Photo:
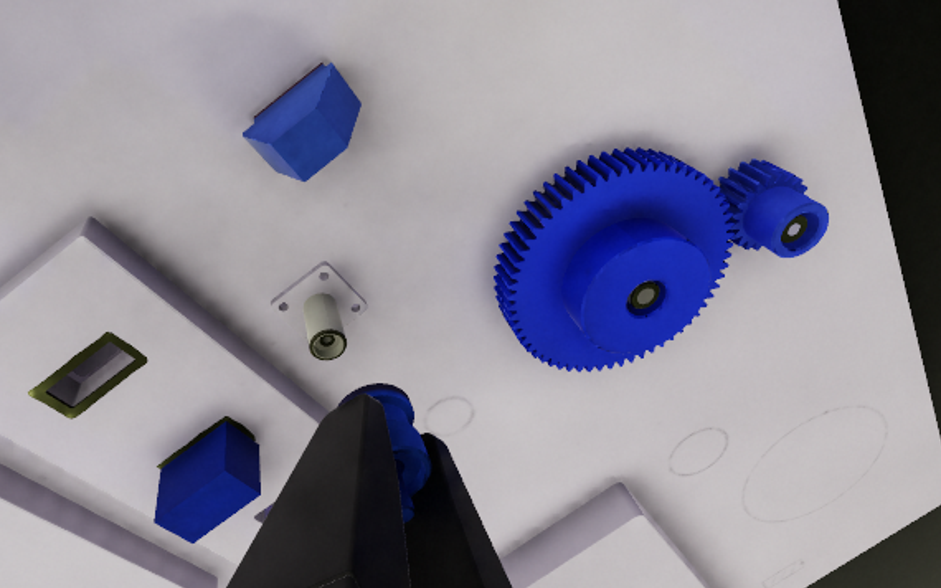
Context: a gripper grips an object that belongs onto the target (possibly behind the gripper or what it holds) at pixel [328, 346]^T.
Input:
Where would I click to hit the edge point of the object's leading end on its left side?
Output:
[333, 423]
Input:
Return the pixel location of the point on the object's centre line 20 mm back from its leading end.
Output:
[400, 503]
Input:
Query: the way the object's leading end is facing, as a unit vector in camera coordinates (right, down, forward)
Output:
[-0.25, -0.46, 0.85]
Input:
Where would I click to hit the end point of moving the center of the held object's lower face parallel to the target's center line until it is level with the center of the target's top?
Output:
[349, 328]
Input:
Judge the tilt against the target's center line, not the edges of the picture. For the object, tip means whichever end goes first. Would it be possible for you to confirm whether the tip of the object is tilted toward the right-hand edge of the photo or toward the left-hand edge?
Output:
It is tilted toward the left-hand edge.
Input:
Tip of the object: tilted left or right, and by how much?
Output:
Left by 2°
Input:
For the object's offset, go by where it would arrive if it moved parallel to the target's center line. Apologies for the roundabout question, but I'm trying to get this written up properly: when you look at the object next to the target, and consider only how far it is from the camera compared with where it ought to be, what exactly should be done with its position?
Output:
Move it farther from the camera
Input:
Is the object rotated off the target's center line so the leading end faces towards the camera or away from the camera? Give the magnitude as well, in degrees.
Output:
0°
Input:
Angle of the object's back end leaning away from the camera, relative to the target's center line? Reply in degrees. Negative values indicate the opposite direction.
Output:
0
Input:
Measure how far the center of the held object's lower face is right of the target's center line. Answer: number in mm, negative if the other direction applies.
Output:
5.4
